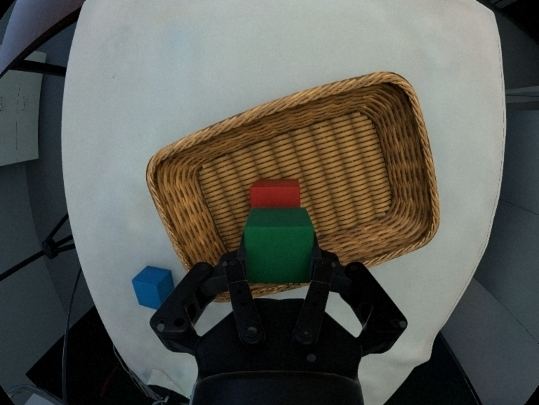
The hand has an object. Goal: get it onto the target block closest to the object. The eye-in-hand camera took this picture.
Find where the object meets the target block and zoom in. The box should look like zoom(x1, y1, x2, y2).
zoom(220, 130, 370, 280)
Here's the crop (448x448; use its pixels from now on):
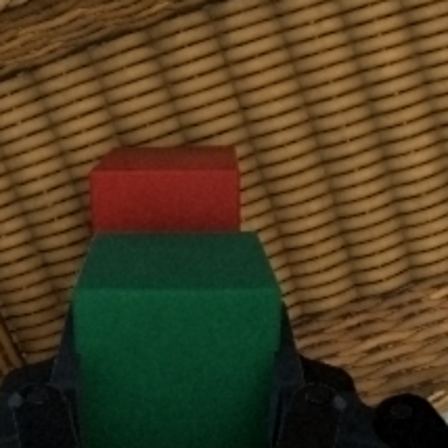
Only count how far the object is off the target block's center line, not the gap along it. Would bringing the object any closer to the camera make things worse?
No
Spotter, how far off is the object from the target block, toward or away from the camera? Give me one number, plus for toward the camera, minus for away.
-14 mm
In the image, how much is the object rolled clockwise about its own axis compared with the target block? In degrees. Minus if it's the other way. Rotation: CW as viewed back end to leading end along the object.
+1
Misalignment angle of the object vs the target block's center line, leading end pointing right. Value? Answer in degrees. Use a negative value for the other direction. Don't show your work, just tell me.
-3
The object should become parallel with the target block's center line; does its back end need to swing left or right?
Left
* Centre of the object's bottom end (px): (176, 305)
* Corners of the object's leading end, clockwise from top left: (94, 231), (258, 230), (252, 372), (100, 372)
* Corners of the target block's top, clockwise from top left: (87, 170), (240, 168), (240, 312), (95, 312)
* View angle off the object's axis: 22 deg
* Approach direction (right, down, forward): [0.10, -0.26, 0.96]
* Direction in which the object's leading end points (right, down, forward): [0.04, -0.26, 0.97]
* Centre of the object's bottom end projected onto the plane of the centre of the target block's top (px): (179, 287)
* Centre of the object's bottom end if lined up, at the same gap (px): (161, 258)
